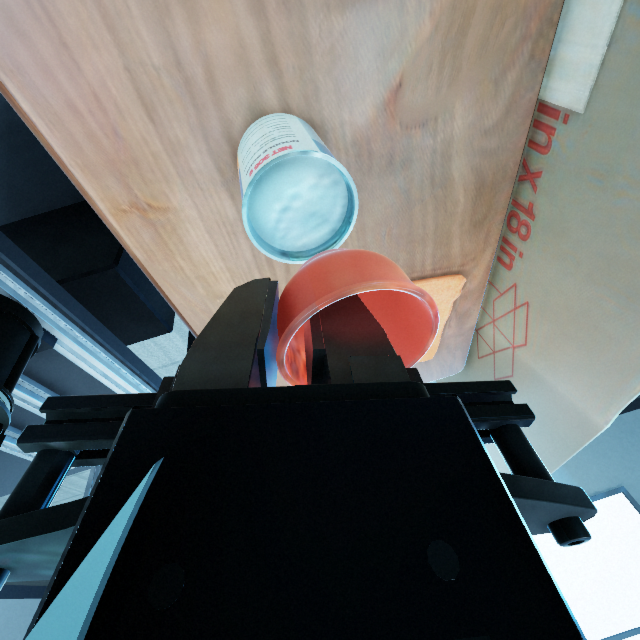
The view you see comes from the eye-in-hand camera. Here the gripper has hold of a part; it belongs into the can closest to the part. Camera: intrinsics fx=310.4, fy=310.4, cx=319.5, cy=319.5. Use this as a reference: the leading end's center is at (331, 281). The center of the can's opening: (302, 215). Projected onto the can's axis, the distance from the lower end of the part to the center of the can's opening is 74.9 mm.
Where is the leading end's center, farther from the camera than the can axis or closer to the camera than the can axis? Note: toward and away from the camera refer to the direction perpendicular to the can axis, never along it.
closer
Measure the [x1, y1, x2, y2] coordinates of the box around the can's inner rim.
[246, 156, 354, 261]
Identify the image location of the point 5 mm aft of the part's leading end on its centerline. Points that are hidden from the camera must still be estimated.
(335, 290)
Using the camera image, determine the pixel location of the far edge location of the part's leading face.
(342, 308)
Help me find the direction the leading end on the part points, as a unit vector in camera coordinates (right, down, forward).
[-0.23, -0.69, 0.69]
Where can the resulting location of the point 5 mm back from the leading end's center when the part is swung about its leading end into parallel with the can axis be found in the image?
(335, 290)
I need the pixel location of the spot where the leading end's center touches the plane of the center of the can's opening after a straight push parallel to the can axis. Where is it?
(295, 192)
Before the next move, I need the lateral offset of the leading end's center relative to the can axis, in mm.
13
